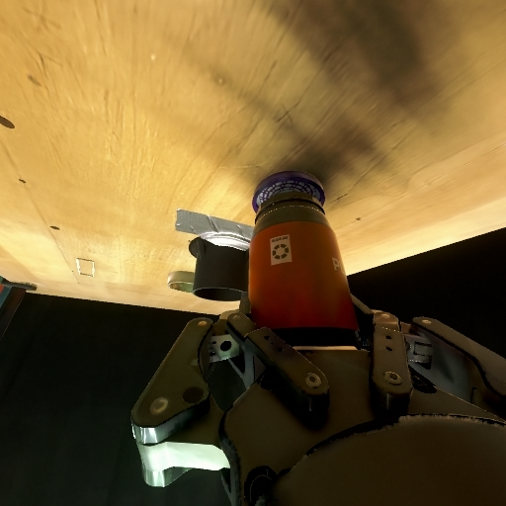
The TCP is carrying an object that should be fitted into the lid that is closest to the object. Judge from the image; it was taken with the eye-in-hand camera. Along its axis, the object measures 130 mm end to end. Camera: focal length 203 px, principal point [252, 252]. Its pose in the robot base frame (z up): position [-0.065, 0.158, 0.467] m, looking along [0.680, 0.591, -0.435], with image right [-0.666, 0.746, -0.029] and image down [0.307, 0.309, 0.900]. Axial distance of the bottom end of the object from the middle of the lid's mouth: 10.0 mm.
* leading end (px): [288, 214]
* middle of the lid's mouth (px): [287, 204]
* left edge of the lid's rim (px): [256, 207]
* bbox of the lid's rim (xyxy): [256, 180, 320, 222]
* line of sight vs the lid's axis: 51°
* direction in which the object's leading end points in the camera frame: [0.00, -0.88, 0.48]
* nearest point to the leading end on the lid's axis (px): [288, 213]
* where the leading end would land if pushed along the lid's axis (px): [287, 205]
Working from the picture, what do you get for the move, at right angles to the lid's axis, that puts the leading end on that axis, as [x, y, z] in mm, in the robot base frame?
[-0.9, -1.3, 0.0]
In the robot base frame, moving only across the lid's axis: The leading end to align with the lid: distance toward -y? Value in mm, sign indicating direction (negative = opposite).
+1
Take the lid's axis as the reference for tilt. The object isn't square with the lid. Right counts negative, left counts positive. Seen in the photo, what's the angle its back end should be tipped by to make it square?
2°
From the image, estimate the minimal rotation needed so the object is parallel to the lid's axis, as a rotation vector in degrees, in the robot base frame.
[-1, 3, 0]
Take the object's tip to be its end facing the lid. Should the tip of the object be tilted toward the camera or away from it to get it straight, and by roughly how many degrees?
Toward the camera, 2°
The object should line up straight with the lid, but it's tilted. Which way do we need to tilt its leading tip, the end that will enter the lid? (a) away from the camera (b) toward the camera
b
